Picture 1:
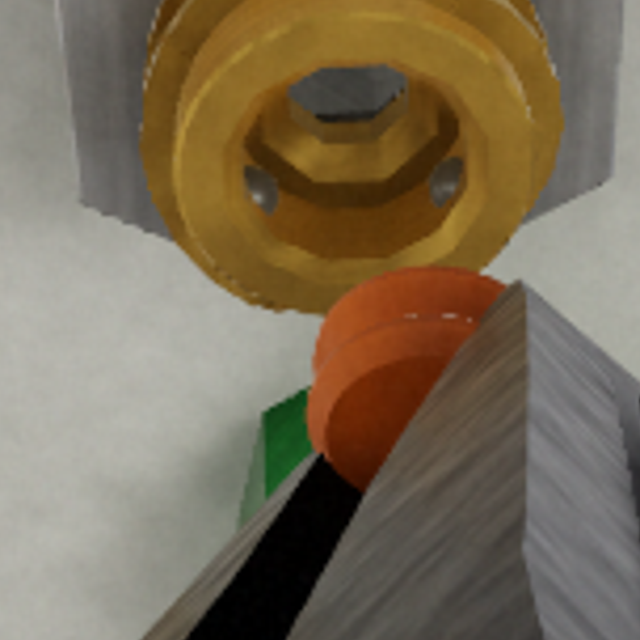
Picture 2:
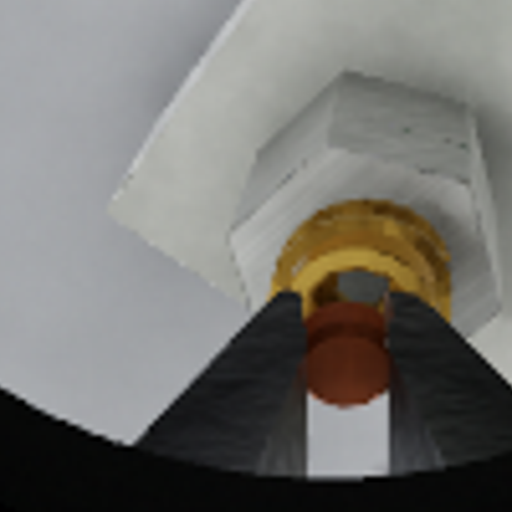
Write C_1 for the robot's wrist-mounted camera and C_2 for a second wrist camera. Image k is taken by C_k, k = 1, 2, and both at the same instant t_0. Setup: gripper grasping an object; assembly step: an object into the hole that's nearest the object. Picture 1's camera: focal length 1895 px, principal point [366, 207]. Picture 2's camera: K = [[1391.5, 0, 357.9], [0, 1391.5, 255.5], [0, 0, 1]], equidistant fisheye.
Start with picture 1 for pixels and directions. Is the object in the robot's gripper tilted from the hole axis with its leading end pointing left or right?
Right

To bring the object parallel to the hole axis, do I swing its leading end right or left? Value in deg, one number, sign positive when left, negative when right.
7

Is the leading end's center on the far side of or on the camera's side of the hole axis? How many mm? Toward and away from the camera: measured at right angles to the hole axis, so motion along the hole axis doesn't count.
Far side, 2.6 mm

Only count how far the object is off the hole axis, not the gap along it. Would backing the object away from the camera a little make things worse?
Yes

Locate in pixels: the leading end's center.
[434, 347]

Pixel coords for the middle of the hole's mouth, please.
[355, 175]

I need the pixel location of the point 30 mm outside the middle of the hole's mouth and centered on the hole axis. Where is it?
[396, 568]

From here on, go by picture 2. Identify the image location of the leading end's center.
[346, 338]

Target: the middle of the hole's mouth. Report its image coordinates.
[358, 319]

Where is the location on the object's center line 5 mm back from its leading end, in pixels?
[346, 362]

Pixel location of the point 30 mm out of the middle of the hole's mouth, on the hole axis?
[339, 447]

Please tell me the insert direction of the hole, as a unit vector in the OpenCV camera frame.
[0.07, -0.43, 0.90]

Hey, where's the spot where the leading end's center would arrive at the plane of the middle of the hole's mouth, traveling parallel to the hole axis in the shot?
[353, 291]

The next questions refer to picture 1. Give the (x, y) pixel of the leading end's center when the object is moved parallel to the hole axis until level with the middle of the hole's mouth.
[414, 208]

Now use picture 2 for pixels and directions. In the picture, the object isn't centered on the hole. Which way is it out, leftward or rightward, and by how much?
Leftward, 1.1 mm

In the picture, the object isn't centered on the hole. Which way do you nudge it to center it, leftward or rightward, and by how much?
Rightward, 1.1 mm
